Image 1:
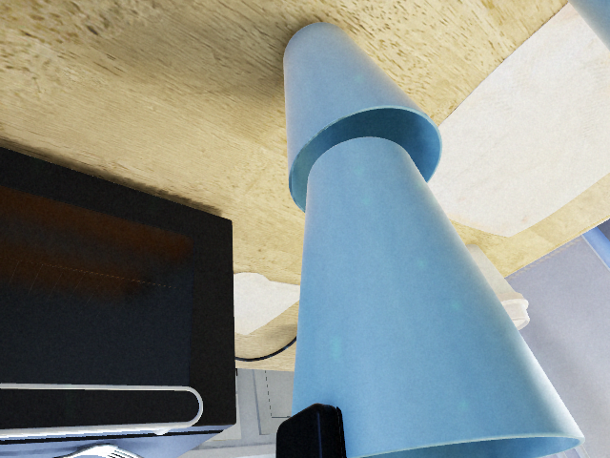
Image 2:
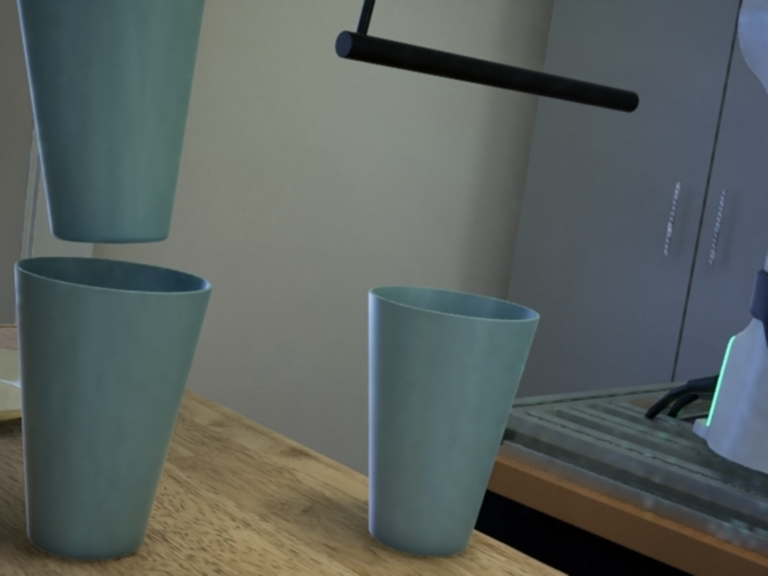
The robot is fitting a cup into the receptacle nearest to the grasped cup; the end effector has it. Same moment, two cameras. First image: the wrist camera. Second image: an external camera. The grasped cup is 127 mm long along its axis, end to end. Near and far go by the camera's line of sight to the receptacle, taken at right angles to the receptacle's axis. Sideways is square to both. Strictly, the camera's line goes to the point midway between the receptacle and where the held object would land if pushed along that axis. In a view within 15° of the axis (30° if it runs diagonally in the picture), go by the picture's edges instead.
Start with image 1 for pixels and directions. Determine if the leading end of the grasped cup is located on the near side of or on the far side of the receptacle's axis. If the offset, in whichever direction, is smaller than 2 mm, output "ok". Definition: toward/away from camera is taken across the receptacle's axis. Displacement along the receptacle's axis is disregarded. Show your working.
Image 1: leading end at (359, 176), receptacle at (366, 173)
Image 2: leading end at (110, 239), receptacle at (115, 273)
Let g be the gap along the axis, d the offset away from image 1's camera, and s the offset to the right in image 1
s ≈ -3.9 mm
In image 1 it looks -0.3 mm out along the axis: 0.75 g + 0.66 d + 0.01 s = -0.3
In image 2 it looks 15.7 mm out along the axis: 0.99 g - 0.15 d = 15.7
Solving: g = 13.5 mm, d = -15.7 mm
Answer: near side
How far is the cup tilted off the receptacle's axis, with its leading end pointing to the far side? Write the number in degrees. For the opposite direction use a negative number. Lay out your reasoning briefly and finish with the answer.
If it were straight, the cup would be seen about 48° from end-on
It's seen about 46° from end-on
Its tail end leans 48 - 46 = 2° to the near side, so its leading end points to the far side
Answer: 2
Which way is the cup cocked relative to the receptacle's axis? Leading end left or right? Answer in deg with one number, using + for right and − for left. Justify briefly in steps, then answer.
Leading end at (359, 176)
50 mm back along its center line: (378, 258)
If it were straight, that would be at (391, 256)
The difference has a component of 12.0 px left
At about 2.35 px/mm, that's 12.0 / 2.35 = 5.1 mm
Its tail end leans asin(5.1 / 50) = 6° that way, so its leading end points right
Answer: 6
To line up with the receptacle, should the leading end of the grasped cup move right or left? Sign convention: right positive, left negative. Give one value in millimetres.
3.9
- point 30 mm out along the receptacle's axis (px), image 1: (382, 214)
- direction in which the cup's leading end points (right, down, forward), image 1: [-0.09, -0.79, 0.61]
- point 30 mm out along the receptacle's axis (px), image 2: (123, 208)
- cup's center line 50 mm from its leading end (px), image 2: (111, 130)
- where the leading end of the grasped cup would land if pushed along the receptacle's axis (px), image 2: (107, 267)
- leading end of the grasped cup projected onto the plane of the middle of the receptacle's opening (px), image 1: (351, 158)
